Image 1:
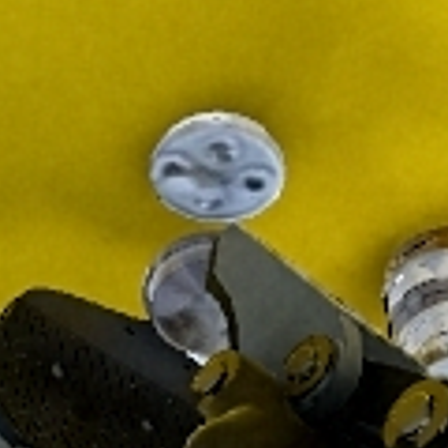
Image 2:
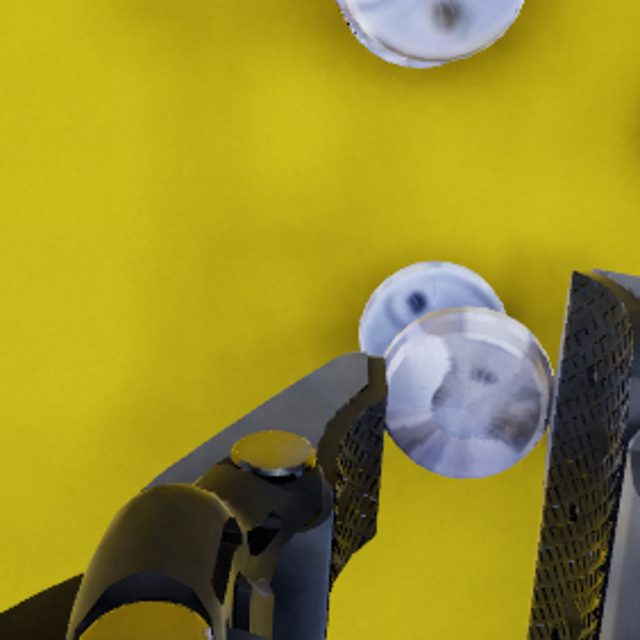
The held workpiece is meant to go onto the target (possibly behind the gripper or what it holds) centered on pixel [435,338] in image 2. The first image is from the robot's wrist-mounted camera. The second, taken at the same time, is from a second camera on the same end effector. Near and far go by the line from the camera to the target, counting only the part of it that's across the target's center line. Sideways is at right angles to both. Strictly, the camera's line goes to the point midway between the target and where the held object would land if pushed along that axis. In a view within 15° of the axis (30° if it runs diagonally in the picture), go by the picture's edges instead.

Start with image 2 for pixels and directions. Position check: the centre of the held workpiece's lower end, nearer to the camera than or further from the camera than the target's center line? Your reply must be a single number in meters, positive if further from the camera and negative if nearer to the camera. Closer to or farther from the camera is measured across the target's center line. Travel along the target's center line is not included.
-0.0004

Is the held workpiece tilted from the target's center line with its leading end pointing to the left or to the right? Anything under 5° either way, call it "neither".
Right

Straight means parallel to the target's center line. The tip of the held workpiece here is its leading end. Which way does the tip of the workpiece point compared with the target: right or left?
Right

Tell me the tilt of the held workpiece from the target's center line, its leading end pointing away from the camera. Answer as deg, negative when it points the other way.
-2

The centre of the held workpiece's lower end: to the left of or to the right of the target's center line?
Right
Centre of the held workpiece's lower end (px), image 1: (216, 286)
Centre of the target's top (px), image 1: (217, 178)
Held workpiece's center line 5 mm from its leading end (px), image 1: (217, 304)
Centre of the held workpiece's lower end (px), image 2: (465, 386)
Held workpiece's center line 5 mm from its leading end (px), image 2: (465, 402)
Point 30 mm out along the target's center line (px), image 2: (461, 403)
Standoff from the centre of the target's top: 0.0258 m
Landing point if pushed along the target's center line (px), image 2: (442, 333)
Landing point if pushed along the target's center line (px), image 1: (217, 184)

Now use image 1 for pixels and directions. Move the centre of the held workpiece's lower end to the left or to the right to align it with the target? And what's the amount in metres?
0.0000 m
